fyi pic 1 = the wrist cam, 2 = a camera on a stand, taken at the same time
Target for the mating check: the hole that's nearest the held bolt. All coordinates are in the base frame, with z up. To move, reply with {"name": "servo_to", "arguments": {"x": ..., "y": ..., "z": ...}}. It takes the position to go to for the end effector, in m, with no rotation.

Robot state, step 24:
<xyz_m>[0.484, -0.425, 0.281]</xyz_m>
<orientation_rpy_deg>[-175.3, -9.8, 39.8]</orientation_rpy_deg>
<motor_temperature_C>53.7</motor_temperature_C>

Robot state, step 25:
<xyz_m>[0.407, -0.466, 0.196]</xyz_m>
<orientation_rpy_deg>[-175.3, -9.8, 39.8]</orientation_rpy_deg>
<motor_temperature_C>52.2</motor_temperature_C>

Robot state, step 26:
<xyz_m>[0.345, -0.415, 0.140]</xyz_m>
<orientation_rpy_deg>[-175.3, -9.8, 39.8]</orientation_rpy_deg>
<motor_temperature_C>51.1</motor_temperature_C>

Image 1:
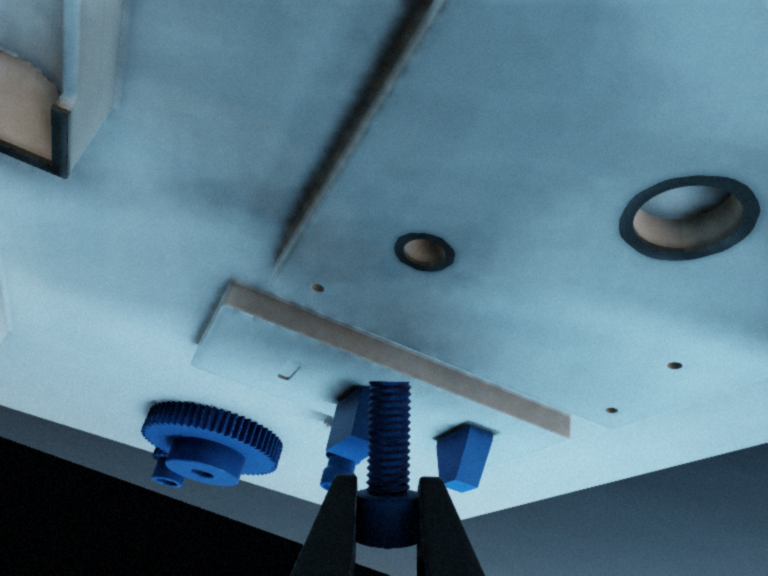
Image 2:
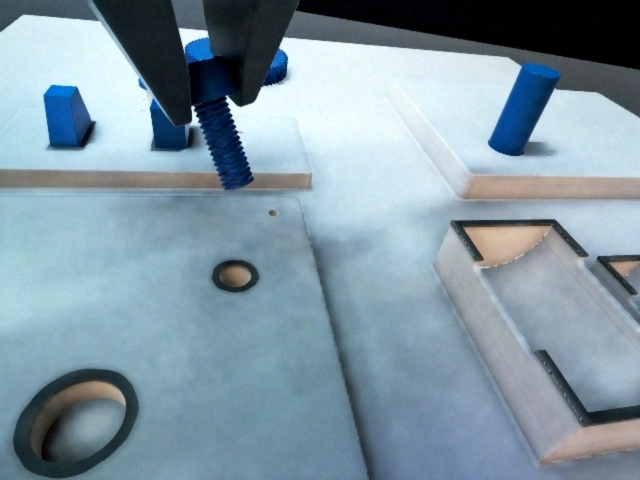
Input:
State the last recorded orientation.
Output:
[-175.3, -9.8, 39.8]
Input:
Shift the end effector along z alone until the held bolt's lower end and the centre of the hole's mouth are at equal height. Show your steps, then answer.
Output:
Now at [0.345, -0.415, 0.140]
Move by [0.000, 0.000, -0.029]
x: 0.345 + 0.000 = 0.345
y: -0.415 + 0.000 = -0.415
z: 0.140 - 0.029 = 0.111
Answer: {"name": "servo_to", "arguments": {"x": 0.345, "y": -0.415, "z": 0.111}}
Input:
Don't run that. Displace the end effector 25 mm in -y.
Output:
{"name": "servo_to", "arguments": {"x": 0.345, "y": -0.440, "z": 0.140}}
